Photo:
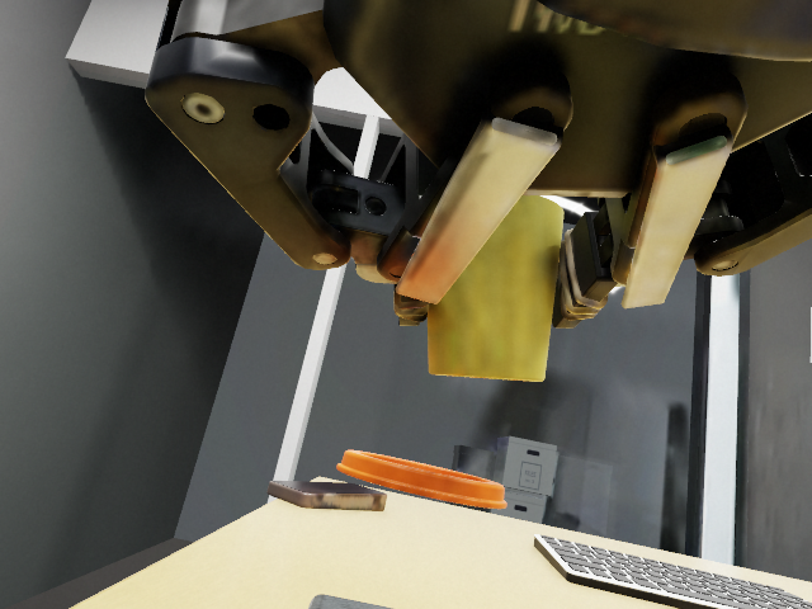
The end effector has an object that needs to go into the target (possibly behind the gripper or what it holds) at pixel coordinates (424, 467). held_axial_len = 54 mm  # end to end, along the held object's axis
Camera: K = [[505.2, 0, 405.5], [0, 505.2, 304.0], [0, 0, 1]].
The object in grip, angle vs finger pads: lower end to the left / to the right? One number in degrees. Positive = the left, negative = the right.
3
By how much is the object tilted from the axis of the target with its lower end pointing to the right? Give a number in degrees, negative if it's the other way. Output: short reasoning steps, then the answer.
Lower end at (485, 378)
30 mm back along its center line: (489, 285)
If it were straight, that would be at (499, 289)
The difference has a component of 11.2 px to the left
At about 3.08 px/mm, that's 11.2 / 3.08 = 3.6 mm
Its back end leans asin(3.6 / 30) = 7° that way, so its lower end points to the right
=> 7
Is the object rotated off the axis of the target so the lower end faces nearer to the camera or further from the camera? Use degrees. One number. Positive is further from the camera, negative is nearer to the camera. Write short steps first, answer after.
If it were straight, the object would be seen about 98° from end-on
It's seen about 91° from end-on
Its back end leans 98 - 91 = 7° nearer to the camera, so its lower end points further from the camera
=> 7
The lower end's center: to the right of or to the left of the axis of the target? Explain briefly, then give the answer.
Lower end at (485, 378), target at (424, 467)
Gap along the axis ≈ 30.5 mm
Pushed straight in, it lands at (469, 477)
Its miss has a component of 46.1 px to the right
Scale that way ≈ 3.32 px/mm
Offset = 46.1 / 3.32 = 13.9 mm
=> Right
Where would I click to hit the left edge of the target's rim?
(361, 453)
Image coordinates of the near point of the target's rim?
(420, 469)
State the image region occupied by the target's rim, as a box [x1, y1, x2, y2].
[362, 454, 487, 481]
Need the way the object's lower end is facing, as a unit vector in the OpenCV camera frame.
[-0.07, 0.99, -0.14]
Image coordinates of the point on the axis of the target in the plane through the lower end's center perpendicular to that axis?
(442, 370)
